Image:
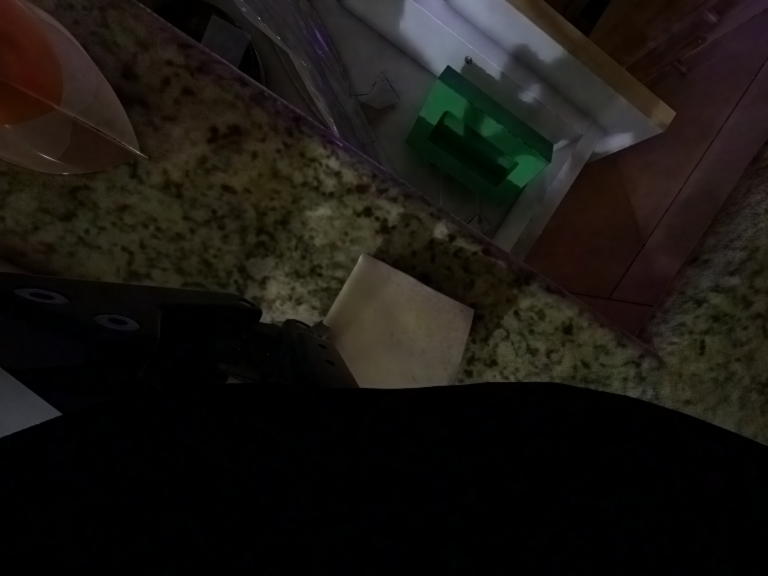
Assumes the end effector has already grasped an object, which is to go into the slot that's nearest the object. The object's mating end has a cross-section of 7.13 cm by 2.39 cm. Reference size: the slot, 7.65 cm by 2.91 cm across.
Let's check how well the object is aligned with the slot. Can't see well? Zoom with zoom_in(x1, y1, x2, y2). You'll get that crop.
zoom_in(200, 60, 580, 440)
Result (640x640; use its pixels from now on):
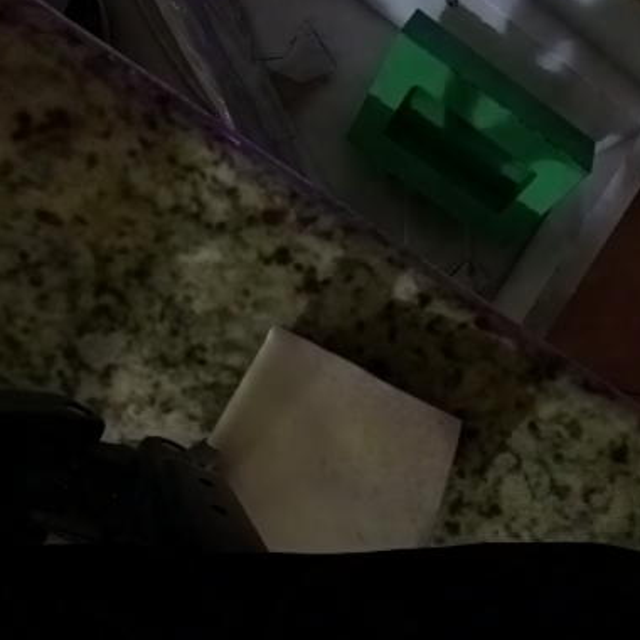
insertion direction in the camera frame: [0.39, -0.77, 0.51]
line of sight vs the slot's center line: 29 degrees
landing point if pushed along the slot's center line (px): [456, 160]
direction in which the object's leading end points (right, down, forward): [0.38, -0.76, 0.53]
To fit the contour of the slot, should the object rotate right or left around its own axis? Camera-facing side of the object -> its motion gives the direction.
right
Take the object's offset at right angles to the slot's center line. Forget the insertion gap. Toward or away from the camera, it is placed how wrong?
Too far away from the camera
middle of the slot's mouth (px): [459, 153]
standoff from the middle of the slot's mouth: 150.1 mm
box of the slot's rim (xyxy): [382, 80, 540, 215]
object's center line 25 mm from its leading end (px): [333, 445]
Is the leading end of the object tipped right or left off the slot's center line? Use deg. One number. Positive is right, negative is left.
-1
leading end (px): [358, 385]
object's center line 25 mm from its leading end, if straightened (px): [332, 446]
